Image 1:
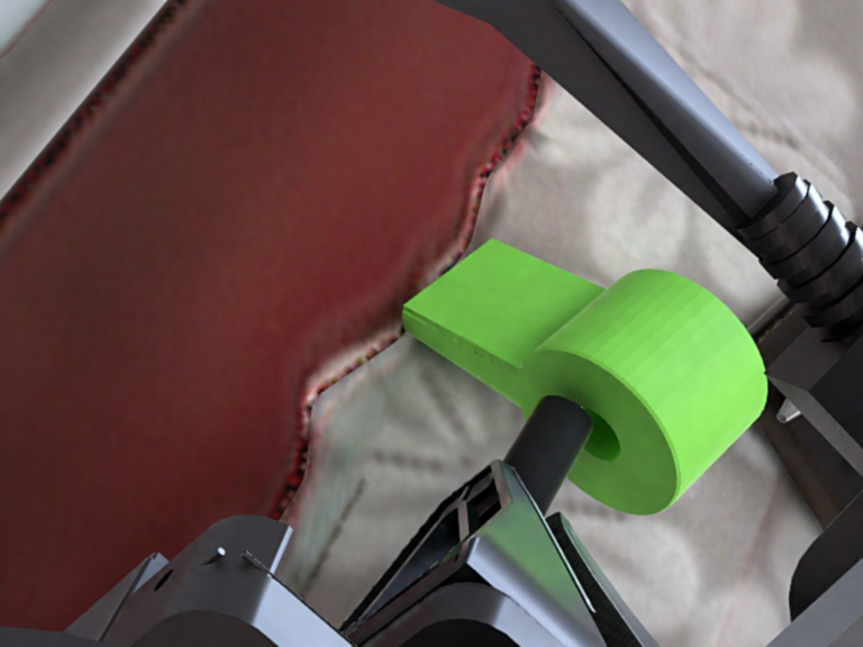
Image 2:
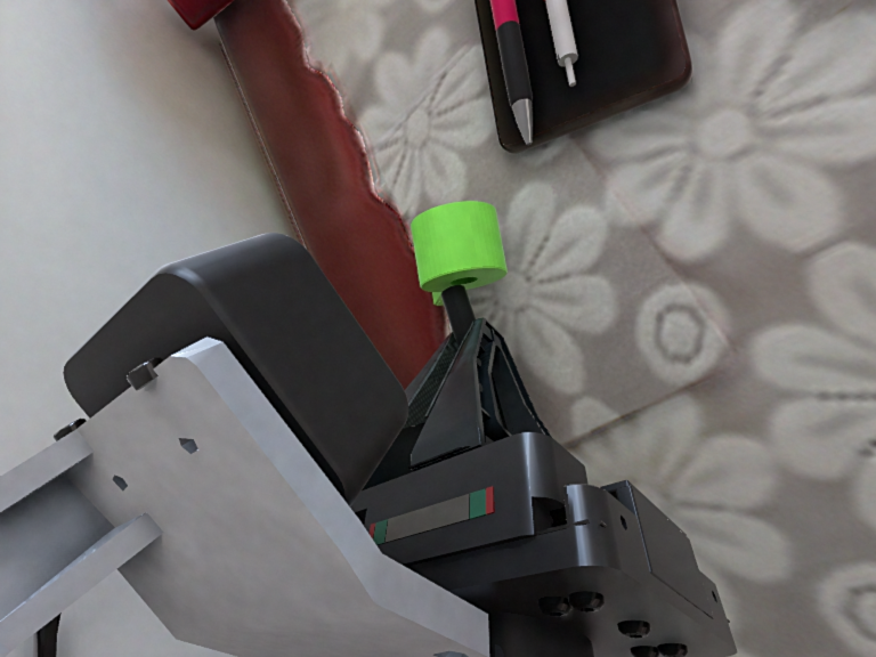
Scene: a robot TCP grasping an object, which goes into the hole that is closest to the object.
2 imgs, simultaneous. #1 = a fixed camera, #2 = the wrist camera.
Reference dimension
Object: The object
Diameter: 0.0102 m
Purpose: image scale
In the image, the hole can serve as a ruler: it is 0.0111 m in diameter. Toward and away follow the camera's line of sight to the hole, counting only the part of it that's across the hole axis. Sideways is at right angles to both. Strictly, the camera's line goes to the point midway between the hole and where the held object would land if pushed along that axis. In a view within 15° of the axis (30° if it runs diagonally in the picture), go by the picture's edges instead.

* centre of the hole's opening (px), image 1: (594, 434)
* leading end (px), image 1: (564, 416)
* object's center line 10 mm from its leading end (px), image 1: (539, 460)
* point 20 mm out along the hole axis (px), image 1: (516, 505)
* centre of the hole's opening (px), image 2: (463, 281)
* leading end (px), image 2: (453, 291)
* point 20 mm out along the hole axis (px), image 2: (472, 330)
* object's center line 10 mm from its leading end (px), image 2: (460, 313)
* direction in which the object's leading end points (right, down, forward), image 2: [-0.28, -0.89, 0.35]
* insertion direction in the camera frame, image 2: [-0.16, -0.98, 0.13]
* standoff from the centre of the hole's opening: 3 mm
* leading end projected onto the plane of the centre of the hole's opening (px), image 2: (451, 284)
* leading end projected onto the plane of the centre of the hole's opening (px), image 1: (575, 407)
